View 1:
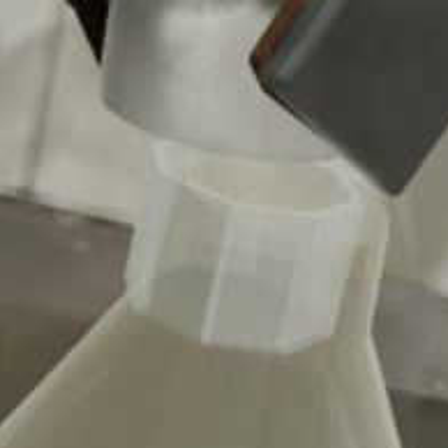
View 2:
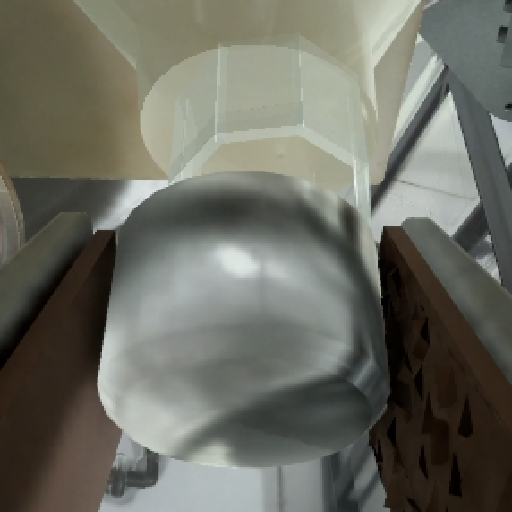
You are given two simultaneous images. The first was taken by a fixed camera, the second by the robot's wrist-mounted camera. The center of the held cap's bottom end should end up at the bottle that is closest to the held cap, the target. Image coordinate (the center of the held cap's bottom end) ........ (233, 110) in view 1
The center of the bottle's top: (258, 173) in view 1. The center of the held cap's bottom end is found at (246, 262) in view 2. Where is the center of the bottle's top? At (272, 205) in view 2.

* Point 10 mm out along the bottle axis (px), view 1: (277, 87)
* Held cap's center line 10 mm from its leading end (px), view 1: (249, 21)
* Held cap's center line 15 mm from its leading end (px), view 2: (244, 376)
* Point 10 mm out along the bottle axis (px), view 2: (274, 271)
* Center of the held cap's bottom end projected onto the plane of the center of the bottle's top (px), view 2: (246, 221)
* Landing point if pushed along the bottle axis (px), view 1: (221, 164)
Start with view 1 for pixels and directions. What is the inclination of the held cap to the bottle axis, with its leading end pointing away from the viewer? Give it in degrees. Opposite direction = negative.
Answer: 1
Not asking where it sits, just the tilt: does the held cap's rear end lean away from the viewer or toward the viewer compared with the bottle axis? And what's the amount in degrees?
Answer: Toward, 1°
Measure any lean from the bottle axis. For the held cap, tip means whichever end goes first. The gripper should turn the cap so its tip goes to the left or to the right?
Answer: So the tip goes to the left.
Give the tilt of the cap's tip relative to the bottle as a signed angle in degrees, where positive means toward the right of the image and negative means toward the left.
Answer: +3°
